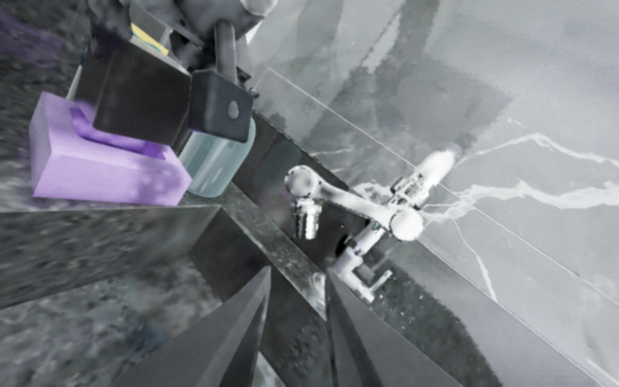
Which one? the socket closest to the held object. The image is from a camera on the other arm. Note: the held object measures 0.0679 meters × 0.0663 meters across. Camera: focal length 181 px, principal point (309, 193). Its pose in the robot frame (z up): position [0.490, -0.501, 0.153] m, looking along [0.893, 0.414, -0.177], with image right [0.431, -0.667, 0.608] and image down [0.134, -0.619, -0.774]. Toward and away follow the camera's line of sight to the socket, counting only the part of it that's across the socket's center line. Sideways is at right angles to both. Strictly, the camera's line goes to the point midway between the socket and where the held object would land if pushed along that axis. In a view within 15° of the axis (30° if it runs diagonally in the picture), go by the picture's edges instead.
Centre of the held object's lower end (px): (128, 124)
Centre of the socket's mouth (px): (122, 135)
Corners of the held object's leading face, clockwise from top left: (71, 96), (151, 120), (174, 147), (94, 130)
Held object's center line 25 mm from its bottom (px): (135, 104)
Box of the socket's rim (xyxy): [68, 105, 167, 161]
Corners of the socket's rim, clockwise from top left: (68, 105), (150, 134), (167, 161), (77, 138)
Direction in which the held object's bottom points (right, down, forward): [-0.57, 0.78, 0.26]
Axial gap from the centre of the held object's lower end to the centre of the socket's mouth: 10 mm
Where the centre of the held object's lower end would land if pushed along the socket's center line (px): (124, 132)
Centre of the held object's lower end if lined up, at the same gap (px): (126, 127)
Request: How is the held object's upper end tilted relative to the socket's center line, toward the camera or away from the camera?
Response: Toward
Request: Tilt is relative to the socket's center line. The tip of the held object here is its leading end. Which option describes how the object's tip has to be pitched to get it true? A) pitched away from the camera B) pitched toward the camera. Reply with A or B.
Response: B
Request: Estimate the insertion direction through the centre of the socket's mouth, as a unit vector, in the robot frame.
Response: [0.00, 0.00, -1.00]
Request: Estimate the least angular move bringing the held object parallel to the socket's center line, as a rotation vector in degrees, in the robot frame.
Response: [-1, 5, 0]
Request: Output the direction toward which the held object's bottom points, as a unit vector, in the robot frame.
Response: [0.09, 0.01, -1.00]
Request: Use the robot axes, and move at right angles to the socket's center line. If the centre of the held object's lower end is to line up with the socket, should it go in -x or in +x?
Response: -x
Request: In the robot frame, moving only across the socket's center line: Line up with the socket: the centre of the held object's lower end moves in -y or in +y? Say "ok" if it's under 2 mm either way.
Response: -y
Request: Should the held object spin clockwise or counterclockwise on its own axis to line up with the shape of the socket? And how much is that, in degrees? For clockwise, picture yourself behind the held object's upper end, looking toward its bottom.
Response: Clockwise, 7°
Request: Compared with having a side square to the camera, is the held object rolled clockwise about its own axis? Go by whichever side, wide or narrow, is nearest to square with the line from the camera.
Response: No
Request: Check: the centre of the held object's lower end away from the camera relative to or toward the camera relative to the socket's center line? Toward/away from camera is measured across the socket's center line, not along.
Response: Away
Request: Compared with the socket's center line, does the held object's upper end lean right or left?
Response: Left
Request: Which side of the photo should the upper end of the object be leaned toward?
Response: The right.
